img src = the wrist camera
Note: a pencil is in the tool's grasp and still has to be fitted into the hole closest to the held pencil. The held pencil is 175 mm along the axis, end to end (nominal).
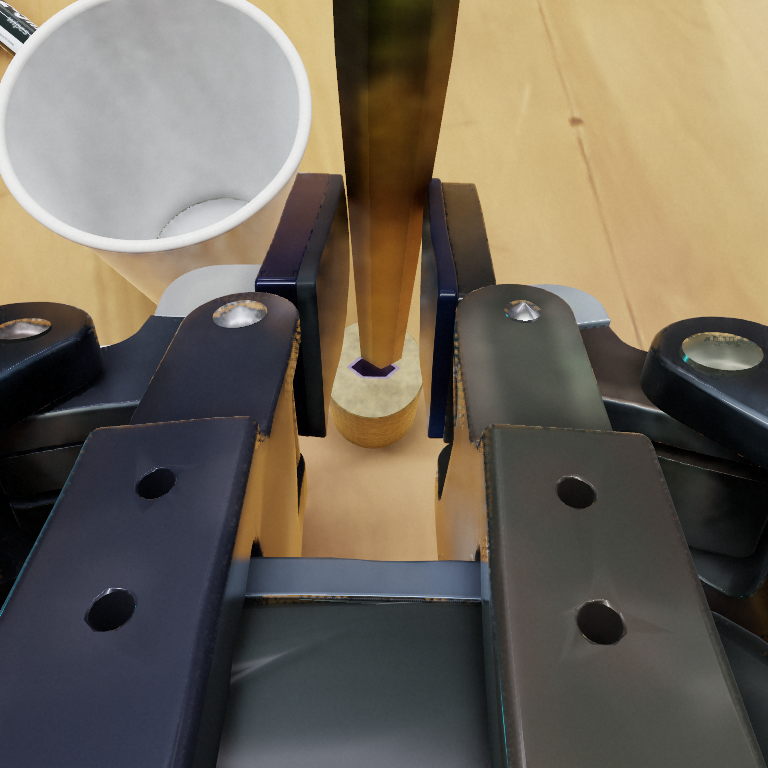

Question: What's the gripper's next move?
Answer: Tilt the pencil's back end 5.6° away from the camera, pivoting on its lower end. Move the pencil 2.5 mm left and 3.2 mm away from the camera. Then push it straight in.
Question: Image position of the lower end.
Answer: (380, 368)
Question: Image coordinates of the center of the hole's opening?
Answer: (373, 367)
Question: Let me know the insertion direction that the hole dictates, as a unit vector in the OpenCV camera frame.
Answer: [-0.02, 0.28, 0.96]
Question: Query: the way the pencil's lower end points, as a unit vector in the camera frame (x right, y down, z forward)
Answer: [-0.01, 0.18, 0.98]
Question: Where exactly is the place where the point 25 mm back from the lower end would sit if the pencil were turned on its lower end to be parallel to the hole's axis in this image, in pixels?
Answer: (381, 342)
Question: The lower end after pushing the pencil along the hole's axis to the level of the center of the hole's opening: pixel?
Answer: (380, 377)
